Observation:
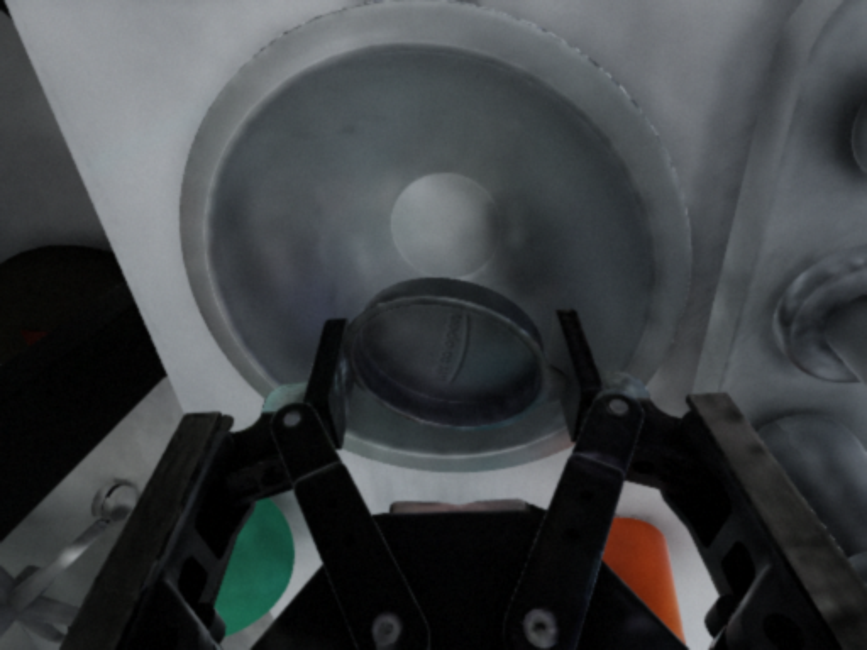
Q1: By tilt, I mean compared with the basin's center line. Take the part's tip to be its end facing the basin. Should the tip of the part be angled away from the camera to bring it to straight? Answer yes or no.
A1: yes
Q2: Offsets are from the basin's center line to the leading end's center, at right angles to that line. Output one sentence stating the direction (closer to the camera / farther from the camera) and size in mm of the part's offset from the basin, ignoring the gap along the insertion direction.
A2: The part is 9.1 mm farther from the camera.
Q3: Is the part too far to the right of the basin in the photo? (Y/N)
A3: Y
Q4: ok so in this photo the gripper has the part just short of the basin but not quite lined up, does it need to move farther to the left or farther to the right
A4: farther to the left
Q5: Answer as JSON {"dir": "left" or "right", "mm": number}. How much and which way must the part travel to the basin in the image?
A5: {"dir": "left", "mm": 14.3}
